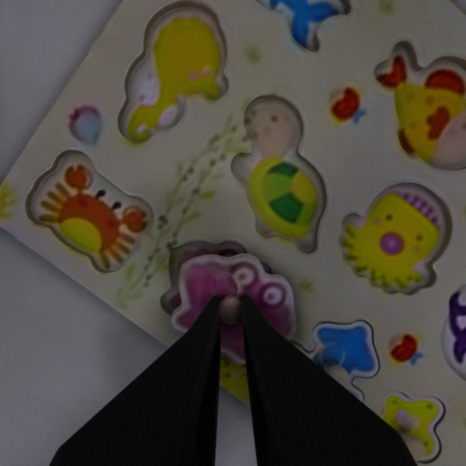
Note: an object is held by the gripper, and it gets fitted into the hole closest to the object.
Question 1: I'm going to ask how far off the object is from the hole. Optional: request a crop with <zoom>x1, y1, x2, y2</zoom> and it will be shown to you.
<zoom>110, 140, 370, 400</zoom>
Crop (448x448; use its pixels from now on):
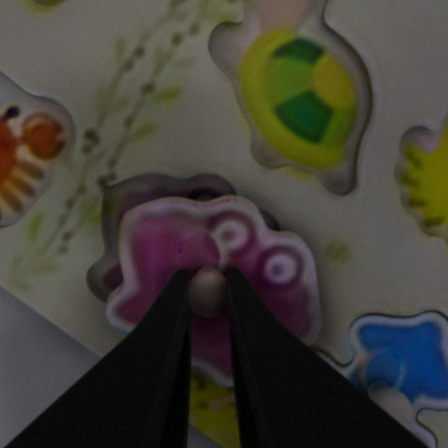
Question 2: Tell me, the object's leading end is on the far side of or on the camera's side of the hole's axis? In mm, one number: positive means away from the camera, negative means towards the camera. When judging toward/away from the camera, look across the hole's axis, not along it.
+4
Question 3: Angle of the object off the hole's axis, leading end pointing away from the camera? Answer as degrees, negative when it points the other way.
-5
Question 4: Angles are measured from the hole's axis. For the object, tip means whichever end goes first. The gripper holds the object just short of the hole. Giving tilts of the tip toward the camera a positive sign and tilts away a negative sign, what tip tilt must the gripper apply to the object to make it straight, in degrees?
-5°
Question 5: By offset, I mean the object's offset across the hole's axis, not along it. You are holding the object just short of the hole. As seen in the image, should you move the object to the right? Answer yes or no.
No
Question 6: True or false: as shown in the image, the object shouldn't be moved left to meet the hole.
False
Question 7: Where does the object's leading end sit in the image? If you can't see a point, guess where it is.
[215, 283]
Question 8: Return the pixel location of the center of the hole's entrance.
[191, 260]
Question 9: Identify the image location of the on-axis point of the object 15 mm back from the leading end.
[217, 312]
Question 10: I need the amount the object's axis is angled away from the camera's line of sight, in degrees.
28°
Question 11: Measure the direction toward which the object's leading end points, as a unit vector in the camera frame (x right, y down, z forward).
[-0.04, -0.19, 0.98]
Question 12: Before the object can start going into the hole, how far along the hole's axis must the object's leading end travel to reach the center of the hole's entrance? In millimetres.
7 mm
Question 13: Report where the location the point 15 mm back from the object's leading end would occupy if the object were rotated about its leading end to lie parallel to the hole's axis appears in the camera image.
[216, 307]
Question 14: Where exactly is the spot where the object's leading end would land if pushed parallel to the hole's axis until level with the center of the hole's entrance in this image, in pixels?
[214, 274]
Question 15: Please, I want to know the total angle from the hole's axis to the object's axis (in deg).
5°
